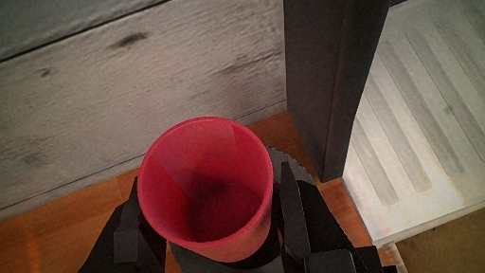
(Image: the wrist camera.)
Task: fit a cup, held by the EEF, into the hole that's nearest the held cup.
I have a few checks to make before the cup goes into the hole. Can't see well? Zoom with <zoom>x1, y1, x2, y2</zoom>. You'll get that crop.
<zoom>140, 73, 340, 273</zoom>
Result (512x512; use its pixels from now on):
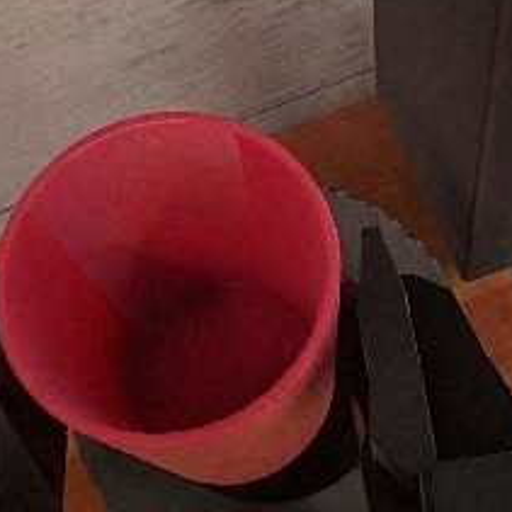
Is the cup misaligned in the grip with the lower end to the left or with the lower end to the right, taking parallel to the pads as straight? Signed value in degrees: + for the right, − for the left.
0
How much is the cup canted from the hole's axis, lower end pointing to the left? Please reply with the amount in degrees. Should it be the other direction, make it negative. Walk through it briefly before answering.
Lower end at (228, 376)
50 mm back along its center line: (170, 280)
If it were straight, that would be at (173, 302)
The difference has a component of 3.7 px to the left
At about 8.23 px/mm, that's 3.7 / 8.23 = 0.4 mm
Its back end leans asin(0.4 / 50) = 0° that way
=> 0
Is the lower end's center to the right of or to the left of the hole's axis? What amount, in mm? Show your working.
Lower end at (228, 376), hole at (267, 371)
Gap along the axis ≈ 4.6 mm
Pushed straight in, it lands at (232, 381)
Its miss has a component of 35.5 px to the left
Scale that way ≈ 6.08 px/mm
Offset = 35.5 / 6.08 = 5.8 mm
=> 5.8 mm left
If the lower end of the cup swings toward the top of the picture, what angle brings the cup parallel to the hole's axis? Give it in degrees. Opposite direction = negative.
3
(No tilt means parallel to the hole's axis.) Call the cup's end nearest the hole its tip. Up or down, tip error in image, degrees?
Down 3°
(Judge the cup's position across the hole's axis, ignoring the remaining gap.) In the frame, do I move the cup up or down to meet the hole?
up
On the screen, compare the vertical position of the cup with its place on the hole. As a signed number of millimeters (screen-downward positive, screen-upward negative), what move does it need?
-1.5 mm
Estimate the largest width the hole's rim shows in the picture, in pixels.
255
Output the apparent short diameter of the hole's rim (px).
249
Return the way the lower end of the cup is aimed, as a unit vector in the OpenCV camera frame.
[0.11, 0.40, 0.91]
